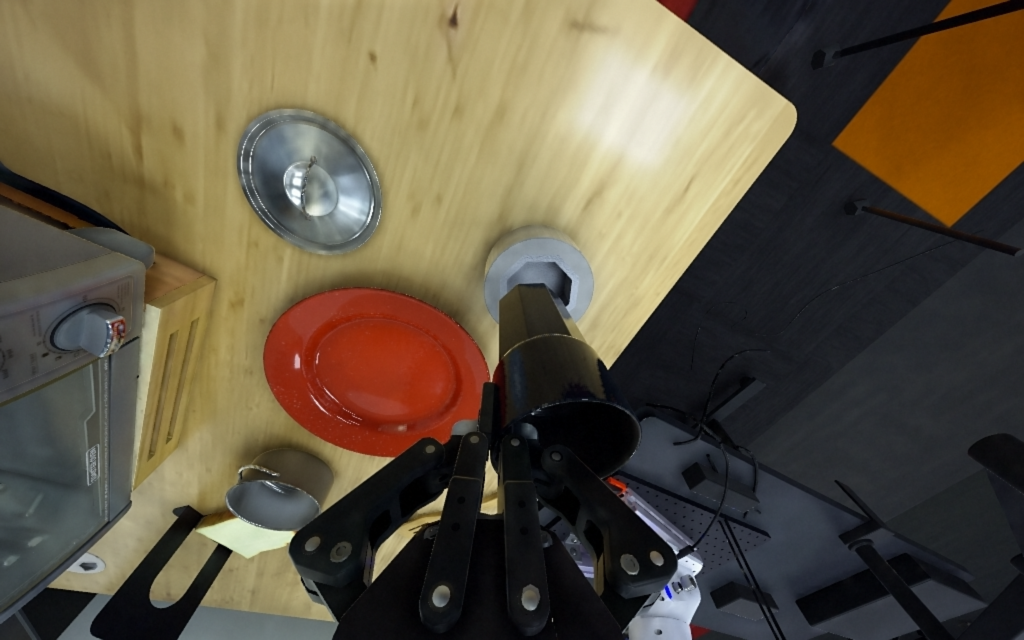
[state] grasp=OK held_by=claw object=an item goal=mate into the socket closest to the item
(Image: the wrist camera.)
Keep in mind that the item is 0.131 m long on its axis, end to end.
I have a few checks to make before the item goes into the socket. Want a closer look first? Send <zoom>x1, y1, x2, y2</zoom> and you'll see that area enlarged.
<zoom>390, 190, 660, 460</zoom>
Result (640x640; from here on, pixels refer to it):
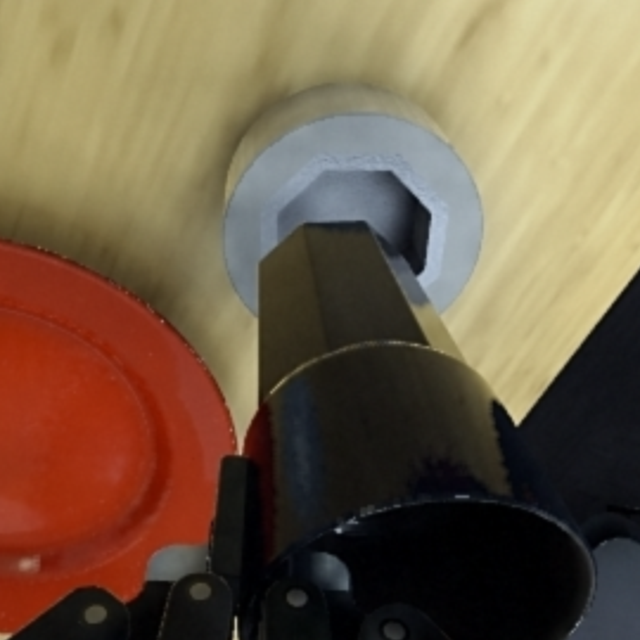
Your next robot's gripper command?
Swing the item's tail end 2.2° left and 5.6° towards the camera, pivoting on its leading end. Move the item 1.18 cm right and 0.46 cm away from the camera. Then push it straight in.
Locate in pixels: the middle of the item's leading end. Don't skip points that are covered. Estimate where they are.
(330, 284)
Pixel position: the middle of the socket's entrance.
(353, 242)
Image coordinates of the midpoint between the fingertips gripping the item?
(252, 488)
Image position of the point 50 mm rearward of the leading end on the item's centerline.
(354, 375)
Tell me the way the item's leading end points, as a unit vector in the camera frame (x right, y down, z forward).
[-0.10, -0.57, 0.82]
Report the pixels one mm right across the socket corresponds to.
2.5
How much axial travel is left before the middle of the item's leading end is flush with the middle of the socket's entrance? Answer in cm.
3.82 cm
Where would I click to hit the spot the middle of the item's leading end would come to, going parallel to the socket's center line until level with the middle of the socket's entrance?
(321, 238)
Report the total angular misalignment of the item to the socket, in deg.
6.0°
